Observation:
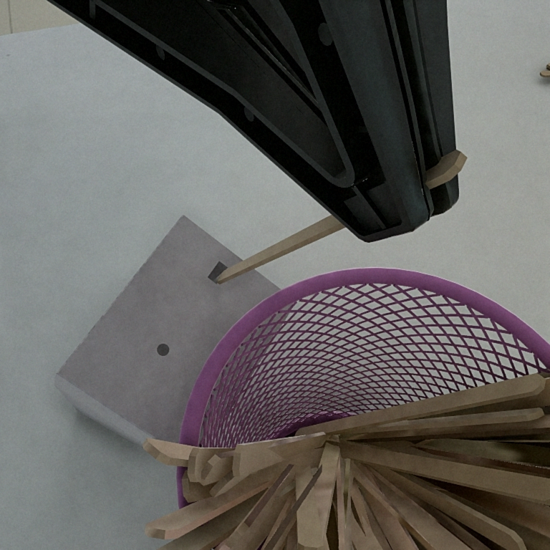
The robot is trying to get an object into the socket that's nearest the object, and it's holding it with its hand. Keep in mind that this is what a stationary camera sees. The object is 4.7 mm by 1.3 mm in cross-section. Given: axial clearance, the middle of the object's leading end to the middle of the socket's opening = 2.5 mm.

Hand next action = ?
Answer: Tilt the object's rear end 6° up in the image, pivoting on its leading end. Turn it 2° clockwise, as seen from its rear end. Shift the object 2.5 mm up in the image. Then slide it straight in.
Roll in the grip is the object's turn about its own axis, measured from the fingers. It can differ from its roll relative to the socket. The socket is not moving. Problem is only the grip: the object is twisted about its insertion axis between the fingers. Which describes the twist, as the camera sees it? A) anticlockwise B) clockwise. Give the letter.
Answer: A
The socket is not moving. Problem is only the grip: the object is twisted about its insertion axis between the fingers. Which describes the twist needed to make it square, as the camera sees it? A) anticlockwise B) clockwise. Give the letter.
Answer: B
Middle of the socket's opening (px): (217, 272)
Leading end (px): (220, 278)
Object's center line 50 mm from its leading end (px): (283, 247)
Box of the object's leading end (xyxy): [215, 271, 225, 285]
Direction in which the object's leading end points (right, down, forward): [-0.39, 0.15, 0.91]
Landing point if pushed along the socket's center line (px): (218, 279)
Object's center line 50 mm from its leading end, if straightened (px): (282, 226)
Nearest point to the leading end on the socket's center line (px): (220, 270)
